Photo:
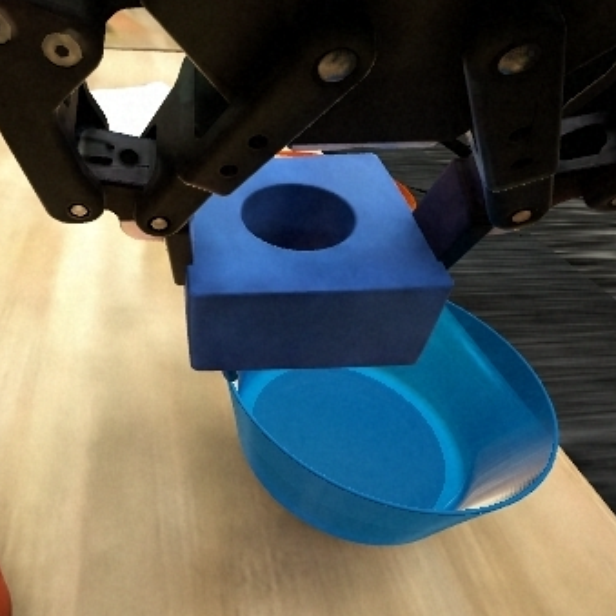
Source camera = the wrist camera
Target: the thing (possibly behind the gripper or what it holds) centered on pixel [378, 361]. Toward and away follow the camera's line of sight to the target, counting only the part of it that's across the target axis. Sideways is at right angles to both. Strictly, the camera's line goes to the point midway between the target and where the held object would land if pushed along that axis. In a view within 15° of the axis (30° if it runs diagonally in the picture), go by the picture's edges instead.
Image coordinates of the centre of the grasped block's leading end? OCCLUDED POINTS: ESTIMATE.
(283, 291)

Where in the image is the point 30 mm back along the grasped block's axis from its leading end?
(293, 228)

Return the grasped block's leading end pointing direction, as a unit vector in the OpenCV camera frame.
[0.03, 0.72, 0.70]

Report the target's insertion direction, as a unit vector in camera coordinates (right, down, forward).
[-0.06, 0.78, 0.62]

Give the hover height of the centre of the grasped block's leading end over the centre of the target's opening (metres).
0.016 m

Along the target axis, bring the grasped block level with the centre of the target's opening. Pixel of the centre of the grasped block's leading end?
(276, 321)

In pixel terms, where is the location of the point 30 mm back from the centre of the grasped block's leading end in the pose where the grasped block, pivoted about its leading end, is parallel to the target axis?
(299, 224)

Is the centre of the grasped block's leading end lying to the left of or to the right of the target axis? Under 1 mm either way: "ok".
left

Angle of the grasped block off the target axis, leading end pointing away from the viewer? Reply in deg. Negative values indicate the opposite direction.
7

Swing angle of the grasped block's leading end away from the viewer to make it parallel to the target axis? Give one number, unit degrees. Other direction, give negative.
-7

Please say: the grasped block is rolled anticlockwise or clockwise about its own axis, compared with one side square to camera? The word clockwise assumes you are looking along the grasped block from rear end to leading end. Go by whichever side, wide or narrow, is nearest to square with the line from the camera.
anticlockwise
